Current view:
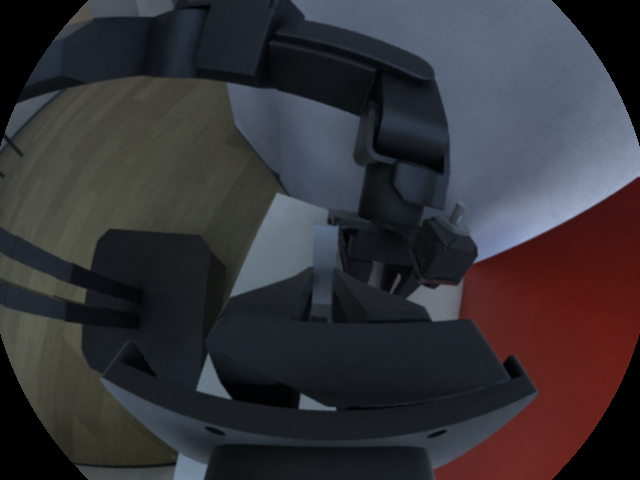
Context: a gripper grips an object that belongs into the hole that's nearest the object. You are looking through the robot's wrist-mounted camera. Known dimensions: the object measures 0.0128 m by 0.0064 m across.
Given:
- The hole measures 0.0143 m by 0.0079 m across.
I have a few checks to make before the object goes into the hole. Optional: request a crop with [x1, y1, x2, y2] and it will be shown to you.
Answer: [240, 230, 370, 360]
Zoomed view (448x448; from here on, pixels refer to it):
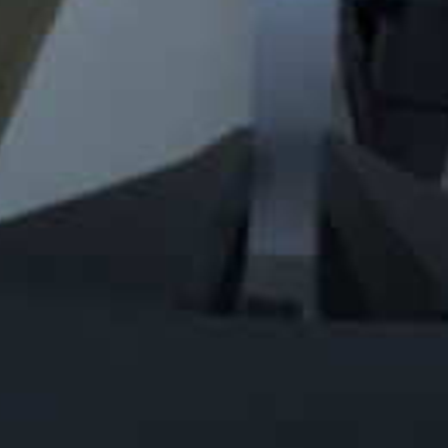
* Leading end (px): (280, 243)
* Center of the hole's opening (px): (263, 307)
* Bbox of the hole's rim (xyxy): [225, 292, 299, 323]
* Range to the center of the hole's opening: 15.8 cm
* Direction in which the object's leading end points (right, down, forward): [-0.05, 0.92, 0.38]
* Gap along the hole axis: 17 mm
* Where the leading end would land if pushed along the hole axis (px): (264, 319)

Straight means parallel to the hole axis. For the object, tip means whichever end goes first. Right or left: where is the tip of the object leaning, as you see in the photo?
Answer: right

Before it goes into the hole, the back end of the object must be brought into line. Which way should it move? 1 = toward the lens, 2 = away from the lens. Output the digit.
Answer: 2

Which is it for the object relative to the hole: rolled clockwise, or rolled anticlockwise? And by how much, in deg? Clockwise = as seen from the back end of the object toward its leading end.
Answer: Clockwise, 1 degree

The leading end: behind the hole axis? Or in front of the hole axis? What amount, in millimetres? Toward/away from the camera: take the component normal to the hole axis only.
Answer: In front, 4 mm

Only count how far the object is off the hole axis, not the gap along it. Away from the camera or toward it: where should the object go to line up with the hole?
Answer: Away from it

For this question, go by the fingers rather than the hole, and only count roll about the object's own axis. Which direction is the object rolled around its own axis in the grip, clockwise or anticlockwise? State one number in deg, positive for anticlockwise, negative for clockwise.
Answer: -1
